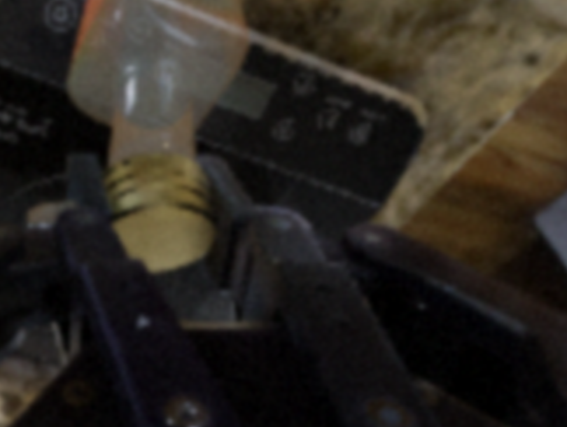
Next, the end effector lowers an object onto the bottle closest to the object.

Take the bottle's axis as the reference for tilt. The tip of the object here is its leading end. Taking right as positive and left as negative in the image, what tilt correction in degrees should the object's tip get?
8°
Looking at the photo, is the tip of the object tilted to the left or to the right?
To the left.
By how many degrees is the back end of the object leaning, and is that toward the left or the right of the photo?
8°, toward the right.
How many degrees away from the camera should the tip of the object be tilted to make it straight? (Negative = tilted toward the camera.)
12°
